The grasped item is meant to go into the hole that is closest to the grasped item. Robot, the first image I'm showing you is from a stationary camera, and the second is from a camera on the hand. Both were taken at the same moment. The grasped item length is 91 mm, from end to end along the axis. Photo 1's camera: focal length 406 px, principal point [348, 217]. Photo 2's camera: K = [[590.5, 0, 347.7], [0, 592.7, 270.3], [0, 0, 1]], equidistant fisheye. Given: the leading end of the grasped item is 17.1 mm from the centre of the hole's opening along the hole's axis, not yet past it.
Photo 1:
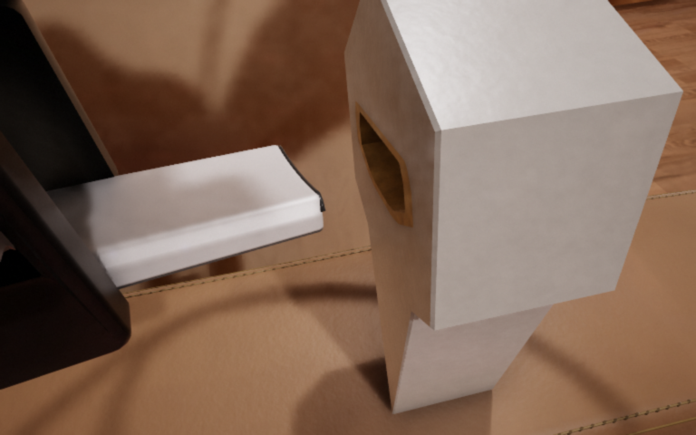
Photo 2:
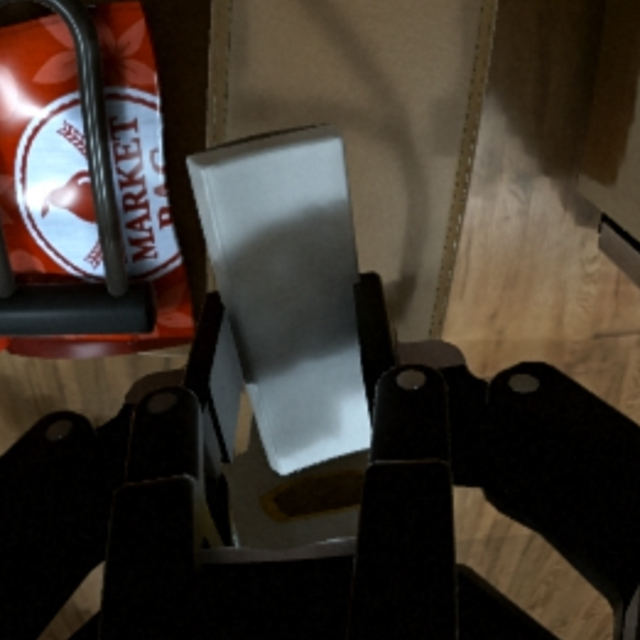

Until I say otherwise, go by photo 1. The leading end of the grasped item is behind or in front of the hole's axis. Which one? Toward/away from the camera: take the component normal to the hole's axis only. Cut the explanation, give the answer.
In front
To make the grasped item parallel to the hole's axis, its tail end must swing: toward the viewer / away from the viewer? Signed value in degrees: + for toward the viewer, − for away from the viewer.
-12
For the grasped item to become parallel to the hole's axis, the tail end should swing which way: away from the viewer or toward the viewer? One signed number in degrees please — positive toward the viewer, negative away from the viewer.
-12
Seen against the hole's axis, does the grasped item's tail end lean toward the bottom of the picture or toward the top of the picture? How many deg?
Down, 4°
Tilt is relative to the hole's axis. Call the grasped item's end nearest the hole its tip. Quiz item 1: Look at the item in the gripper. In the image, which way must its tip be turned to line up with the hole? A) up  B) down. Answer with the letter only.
B
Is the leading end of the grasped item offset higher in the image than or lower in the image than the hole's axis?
Lower
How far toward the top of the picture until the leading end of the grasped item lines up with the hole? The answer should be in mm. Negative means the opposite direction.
1.5
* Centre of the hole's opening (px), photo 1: [378, 164]
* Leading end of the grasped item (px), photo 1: [302, 184]
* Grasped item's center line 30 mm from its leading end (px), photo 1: [144, 222]
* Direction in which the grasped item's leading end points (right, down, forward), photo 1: [0.91, -0.26, 0.32]
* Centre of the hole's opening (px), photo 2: [331, 492]
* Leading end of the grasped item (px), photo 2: [325, 453]
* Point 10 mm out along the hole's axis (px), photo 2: [334, 469]
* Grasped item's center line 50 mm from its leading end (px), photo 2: [296, 309]
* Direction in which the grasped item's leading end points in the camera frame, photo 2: [0.11, 0.85, 0.52]
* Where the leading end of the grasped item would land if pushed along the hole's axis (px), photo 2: [321, 494]
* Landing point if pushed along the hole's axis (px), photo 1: [383, 170]
